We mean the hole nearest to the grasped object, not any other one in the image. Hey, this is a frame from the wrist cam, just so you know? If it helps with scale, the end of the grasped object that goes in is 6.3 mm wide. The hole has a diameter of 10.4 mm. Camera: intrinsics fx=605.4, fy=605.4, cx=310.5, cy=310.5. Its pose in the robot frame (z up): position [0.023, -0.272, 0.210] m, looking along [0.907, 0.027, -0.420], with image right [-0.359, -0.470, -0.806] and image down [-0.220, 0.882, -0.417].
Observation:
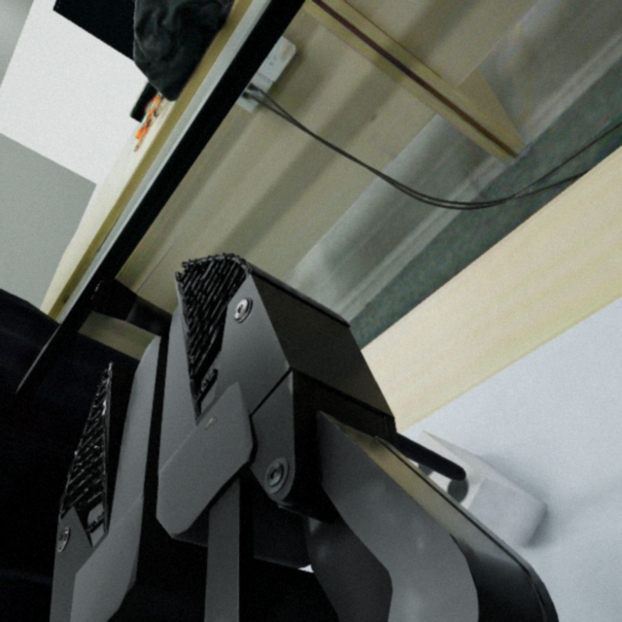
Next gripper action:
Swing the grasped object's rear end 3° down in the image, pivoting on its leading end. Shift the grasped object 0.005 m down in the image and 0.004 m farther from the camera. Then guide it straight in.
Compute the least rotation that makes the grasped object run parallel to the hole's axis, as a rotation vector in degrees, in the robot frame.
[-3, 1, 0]
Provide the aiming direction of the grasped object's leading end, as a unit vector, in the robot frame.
[0.02, 0.05, -1.00]
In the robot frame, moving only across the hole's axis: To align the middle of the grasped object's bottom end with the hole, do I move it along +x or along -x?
+x
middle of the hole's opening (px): (457, 489)
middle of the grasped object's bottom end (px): (463, 476)
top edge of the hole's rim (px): (462, 476)
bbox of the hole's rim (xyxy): [447, 476, 467, 503]
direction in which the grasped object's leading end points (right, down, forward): [0.77, 0.46, 0.44]
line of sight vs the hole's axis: 46°
